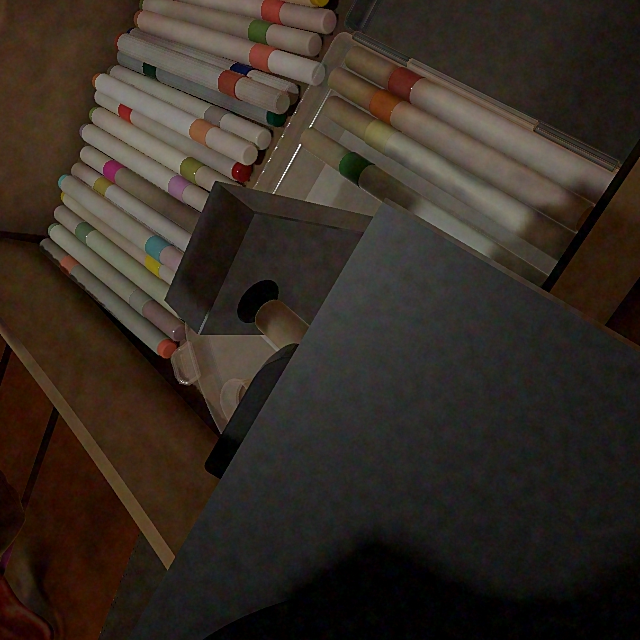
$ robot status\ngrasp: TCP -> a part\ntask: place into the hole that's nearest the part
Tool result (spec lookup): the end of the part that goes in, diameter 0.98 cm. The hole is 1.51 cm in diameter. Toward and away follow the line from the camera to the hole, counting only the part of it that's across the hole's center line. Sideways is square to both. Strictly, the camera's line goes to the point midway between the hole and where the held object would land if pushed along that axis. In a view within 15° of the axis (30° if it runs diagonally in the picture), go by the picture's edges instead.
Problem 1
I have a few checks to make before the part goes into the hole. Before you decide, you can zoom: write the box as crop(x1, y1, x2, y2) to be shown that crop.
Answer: crop(140, 200, 310, 370)
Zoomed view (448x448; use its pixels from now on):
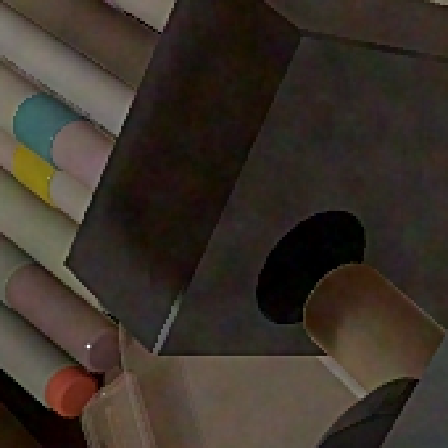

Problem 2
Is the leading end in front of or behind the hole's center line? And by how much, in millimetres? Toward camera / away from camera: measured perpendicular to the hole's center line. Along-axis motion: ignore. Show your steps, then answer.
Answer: Leading end at (337,298), hole at (311,268)
Gap along the axis ≈ 12.5 mm
Pushed straight in, it lands at (267,235)
Its miss has a component of 54.9 px toward the viewer
Scale that way ≈ 5.63 px/mm
Offset = 54.9 / 5.63 = 9.8 mm
So: 9.8 mm in front

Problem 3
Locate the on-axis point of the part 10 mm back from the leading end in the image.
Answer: (395,351)

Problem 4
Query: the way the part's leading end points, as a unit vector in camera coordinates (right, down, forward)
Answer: [-0.63, -0.54, 0.56]

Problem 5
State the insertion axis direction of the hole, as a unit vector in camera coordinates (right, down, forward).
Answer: [-0.64, -0.55, 0.54]

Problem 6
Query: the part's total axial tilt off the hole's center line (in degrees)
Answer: 2
